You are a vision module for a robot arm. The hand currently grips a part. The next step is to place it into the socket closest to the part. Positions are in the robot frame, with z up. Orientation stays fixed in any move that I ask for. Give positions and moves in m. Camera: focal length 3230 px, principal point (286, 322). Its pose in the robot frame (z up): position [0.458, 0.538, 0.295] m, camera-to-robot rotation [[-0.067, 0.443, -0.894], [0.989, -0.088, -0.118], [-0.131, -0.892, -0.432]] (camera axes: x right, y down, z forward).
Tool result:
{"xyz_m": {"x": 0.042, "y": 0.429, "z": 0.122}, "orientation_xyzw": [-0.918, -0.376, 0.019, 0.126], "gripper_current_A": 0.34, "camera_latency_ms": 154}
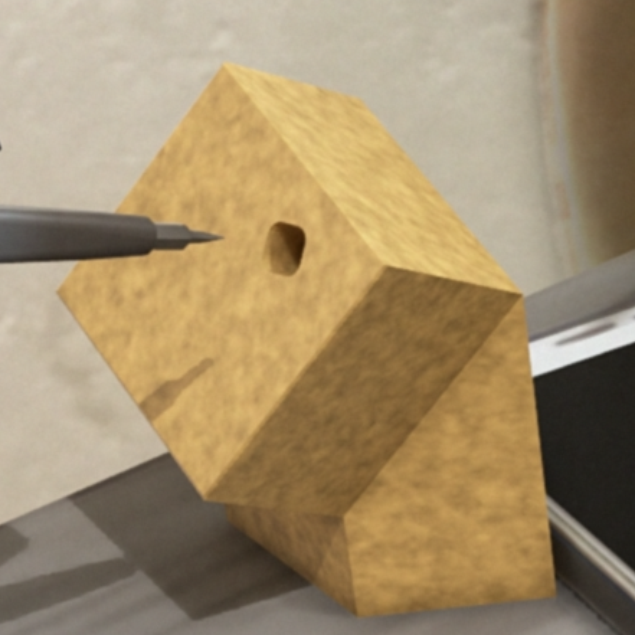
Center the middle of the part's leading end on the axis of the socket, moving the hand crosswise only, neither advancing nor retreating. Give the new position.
{"x": 0.035, "y": 0.420, "z": 0.122}
